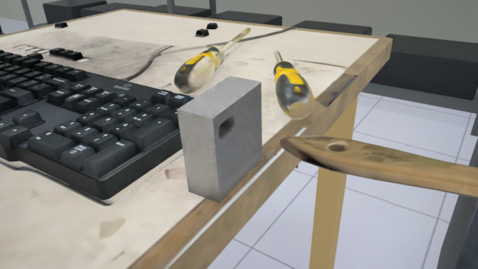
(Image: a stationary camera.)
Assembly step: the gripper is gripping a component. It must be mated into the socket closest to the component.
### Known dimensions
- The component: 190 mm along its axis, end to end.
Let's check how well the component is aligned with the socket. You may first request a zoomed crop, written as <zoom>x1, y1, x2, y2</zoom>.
<zoom>170, 10, 400, 240</zoom>
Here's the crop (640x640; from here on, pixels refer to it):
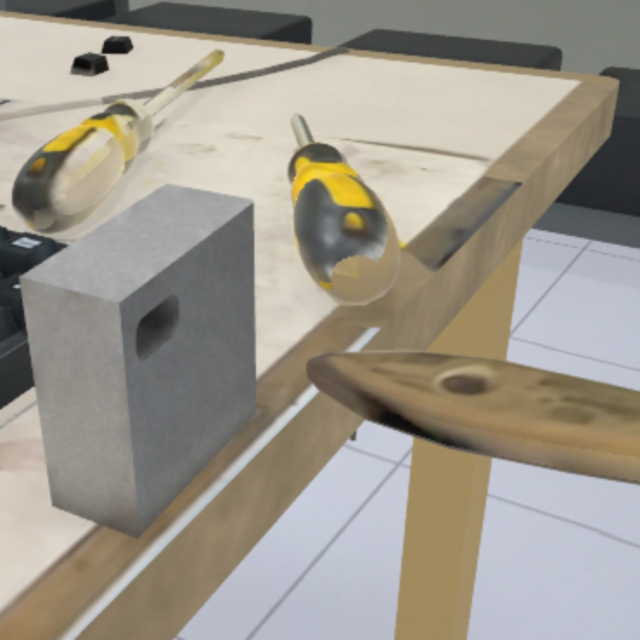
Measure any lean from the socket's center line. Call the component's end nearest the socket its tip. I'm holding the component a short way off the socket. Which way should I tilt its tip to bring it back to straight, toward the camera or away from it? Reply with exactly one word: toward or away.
toward
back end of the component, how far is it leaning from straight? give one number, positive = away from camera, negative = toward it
-12°
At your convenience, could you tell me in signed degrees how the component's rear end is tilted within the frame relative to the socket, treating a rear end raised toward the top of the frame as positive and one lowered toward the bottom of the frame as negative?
+3°
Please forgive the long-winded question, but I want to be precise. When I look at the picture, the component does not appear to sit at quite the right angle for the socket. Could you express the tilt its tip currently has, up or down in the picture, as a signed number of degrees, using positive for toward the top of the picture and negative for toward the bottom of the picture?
-3°
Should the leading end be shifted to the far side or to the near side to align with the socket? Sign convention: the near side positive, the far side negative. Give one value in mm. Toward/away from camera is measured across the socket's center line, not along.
0
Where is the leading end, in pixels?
x=309, y=368
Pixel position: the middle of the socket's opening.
x=158, y=327
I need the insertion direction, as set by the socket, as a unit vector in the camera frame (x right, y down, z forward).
[-0.86, -0.23, 0.46]
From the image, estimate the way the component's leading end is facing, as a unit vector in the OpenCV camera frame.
[-0.76, -0.14, 0.63]
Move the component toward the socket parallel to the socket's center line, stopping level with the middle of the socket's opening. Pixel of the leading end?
x=158, y=328
